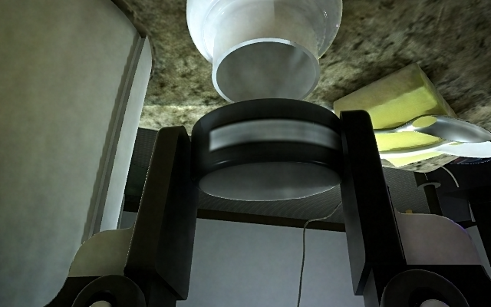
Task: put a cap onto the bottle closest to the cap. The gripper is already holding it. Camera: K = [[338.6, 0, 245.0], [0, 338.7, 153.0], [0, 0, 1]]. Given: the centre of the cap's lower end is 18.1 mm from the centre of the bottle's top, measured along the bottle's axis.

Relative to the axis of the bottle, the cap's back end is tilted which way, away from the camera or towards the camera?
away

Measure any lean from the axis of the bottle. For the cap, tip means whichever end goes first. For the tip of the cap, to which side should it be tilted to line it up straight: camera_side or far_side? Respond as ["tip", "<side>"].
["tip", "far_side"]

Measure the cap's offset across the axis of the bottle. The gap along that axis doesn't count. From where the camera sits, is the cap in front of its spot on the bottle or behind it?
behind

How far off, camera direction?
1.6 mm too far from the camera.
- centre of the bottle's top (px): (265, 79)
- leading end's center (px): (265, 134)
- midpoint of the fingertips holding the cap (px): (265, 140)
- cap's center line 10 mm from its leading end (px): (267, 169)
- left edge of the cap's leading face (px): (193, 138)
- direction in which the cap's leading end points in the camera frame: [-0.02, -0.93, 0.36]
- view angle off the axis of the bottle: 50°
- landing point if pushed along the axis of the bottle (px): (264, 82)
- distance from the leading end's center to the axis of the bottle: 1.6 mm
